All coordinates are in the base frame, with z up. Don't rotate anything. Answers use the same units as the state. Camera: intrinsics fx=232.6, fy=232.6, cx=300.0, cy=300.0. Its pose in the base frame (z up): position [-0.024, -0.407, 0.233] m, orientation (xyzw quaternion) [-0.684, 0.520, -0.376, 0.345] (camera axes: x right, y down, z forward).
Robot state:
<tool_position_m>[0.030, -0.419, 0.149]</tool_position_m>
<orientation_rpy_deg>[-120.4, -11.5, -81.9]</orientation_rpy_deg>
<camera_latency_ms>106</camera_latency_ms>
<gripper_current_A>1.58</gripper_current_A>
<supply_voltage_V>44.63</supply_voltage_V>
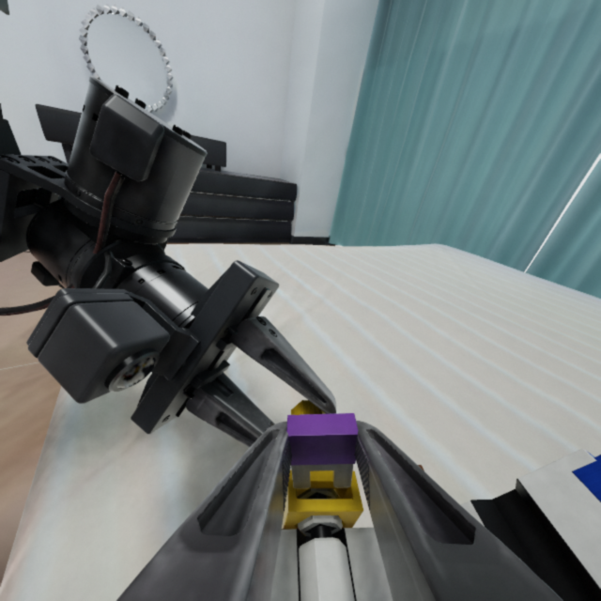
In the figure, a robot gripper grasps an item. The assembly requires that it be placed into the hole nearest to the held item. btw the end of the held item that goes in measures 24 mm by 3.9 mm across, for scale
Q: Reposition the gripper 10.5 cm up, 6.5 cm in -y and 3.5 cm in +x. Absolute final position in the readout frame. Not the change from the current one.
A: [0.065, -0.484, 0.254]
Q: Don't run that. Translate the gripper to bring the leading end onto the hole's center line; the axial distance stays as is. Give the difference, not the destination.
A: [0.000, -0.002, 0.000]
